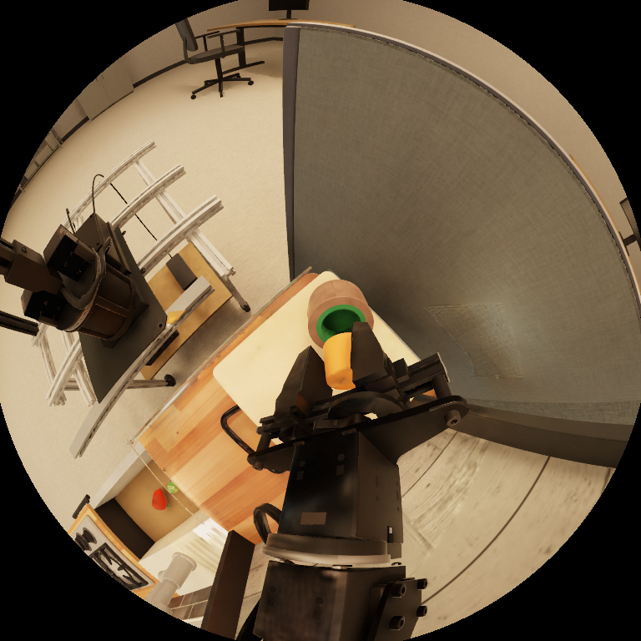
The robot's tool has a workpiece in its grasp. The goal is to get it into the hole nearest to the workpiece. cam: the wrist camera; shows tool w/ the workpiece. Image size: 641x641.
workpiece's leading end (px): (344, 345)
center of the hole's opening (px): (341, 326)
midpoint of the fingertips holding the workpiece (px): (342, 350)
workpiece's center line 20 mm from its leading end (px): (349, 372)
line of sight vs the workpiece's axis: 52.2°
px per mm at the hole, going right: 1.4
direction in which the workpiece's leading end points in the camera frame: [-0.08, -0.70, 0.71]
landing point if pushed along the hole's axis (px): (340, 330)
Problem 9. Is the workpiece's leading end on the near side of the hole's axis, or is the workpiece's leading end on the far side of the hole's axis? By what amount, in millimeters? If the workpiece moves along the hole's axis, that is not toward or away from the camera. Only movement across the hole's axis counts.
far side, 3 mm
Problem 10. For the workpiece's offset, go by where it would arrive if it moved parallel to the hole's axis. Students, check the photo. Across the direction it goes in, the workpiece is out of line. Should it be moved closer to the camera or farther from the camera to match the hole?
Closer
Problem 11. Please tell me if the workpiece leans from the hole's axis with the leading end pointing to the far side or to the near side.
near side
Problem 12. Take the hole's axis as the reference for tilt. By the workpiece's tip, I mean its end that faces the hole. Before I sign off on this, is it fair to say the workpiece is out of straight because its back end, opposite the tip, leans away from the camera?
Yes
